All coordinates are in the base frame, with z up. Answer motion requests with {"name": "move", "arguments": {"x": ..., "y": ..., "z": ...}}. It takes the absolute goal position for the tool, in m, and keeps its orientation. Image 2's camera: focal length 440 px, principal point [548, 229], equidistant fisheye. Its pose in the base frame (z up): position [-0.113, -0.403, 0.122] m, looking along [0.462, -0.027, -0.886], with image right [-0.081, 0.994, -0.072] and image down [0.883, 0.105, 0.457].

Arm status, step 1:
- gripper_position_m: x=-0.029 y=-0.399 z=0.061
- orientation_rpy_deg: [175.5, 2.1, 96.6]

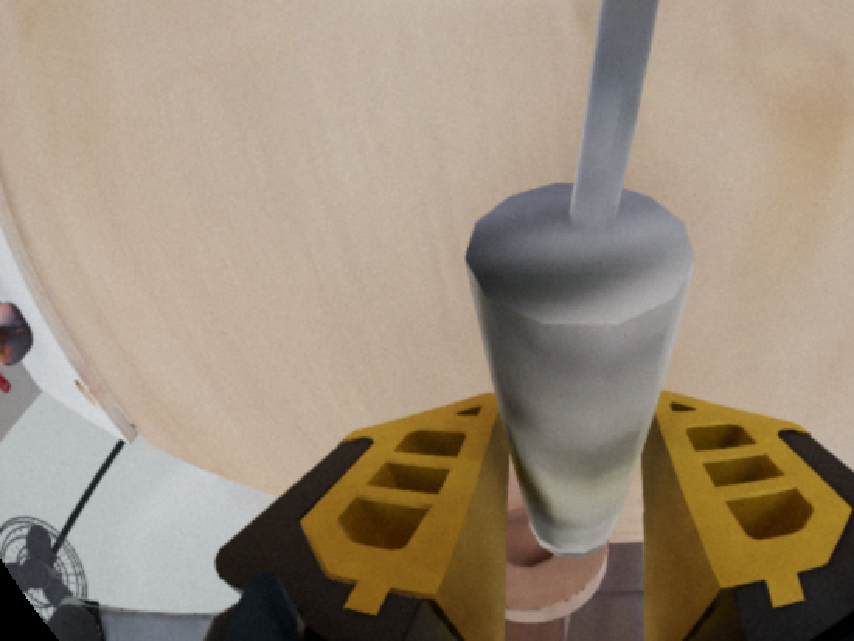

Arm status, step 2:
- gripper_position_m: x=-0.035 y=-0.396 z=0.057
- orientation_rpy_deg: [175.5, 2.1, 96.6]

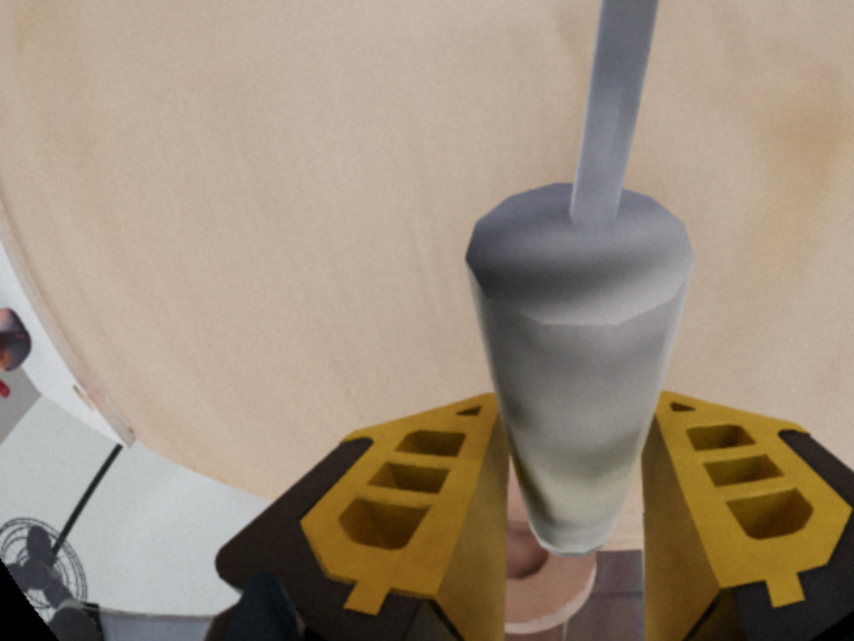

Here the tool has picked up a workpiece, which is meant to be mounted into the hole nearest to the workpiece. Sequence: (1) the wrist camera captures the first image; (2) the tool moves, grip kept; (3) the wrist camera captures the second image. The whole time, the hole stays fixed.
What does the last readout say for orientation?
[175.5, 2.1, 96.6]

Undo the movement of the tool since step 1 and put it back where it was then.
{"name": "move", "arguments": {"x": -0.029, "y": -0.399, "z": 0.061}}

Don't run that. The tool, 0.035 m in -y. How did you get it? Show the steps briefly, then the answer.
Now at x=-0.035 y=-0.396 z=0.057
Move by x=0.000 y=-0.035 z=0.000
x: -0.035 + 0.000 = -0.035
y: -0.396 - 0.035 = -0.431
z: 0.057 + 0.000 = 0.057
So: {"name": "move", "arguments": {"x": -0.035, "y": -0.431, "z": 0.057}}
